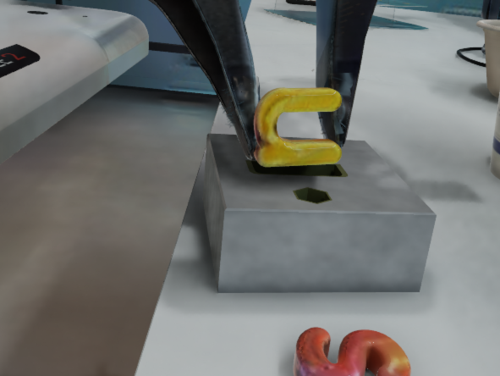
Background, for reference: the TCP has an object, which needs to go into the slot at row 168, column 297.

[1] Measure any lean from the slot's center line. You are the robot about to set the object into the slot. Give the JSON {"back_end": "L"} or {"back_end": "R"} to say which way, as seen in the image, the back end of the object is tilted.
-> {"back_end": "L"}
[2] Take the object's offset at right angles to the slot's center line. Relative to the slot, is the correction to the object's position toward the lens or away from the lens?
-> Away from the lens
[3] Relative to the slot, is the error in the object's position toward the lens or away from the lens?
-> Toward the lens
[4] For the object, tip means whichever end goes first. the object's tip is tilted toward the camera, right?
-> yes
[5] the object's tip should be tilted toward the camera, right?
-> no
